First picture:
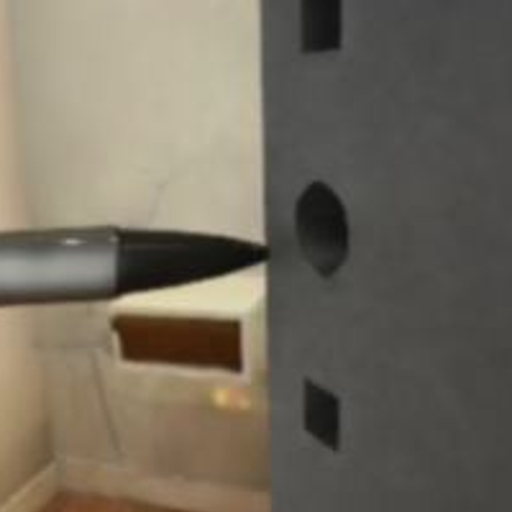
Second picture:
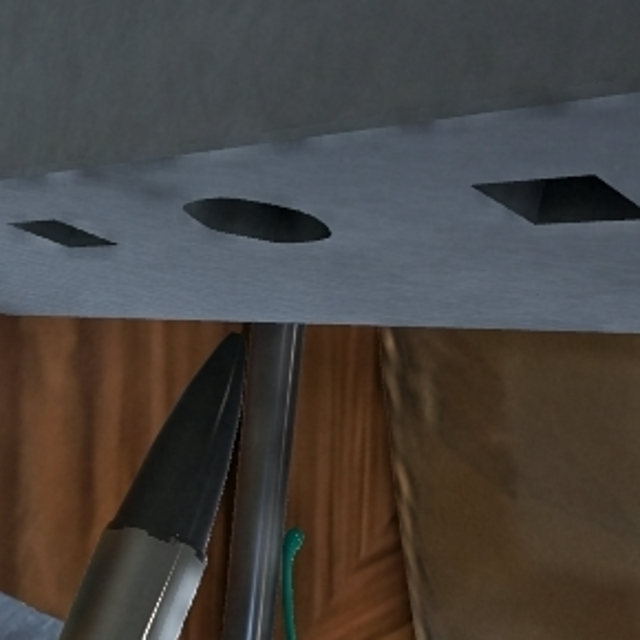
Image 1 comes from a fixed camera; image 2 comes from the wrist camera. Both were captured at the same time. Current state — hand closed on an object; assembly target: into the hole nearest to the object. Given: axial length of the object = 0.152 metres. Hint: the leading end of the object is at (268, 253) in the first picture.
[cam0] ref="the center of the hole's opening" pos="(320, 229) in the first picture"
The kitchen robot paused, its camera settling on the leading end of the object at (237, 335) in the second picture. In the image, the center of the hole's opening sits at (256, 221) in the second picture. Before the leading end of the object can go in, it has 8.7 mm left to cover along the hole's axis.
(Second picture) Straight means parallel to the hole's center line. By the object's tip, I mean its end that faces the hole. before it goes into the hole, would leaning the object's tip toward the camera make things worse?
no

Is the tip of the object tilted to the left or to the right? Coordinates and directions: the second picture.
The tip is tilted to the right.

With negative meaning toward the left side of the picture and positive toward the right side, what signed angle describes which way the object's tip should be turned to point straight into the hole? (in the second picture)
-8.6°

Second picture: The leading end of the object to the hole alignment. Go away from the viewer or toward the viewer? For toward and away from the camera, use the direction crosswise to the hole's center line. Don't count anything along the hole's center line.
Toward

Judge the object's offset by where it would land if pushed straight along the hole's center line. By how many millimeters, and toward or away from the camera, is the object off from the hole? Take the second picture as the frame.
2 mm away from the camera.

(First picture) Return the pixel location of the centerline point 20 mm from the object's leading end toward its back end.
(105, 261)

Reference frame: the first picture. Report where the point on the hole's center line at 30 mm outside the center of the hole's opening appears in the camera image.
(98, 266)

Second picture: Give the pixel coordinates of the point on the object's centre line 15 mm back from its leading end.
(172, 502)

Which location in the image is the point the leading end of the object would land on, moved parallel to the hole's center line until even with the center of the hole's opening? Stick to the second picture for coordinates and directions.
(261, 229)

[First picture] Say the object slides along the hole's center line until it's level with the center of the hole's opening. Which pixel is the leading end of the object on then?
(330, 242)

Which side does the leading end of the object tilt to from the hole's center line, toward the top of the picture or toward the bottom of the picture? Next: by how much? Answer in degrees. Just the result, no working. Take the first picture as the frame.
6.6° down

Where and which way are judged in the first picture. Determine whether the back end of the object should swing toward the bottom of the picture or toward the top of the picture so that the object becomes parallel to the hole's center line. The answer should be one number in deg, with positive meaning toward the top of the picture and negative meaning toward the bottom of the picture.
-6.6
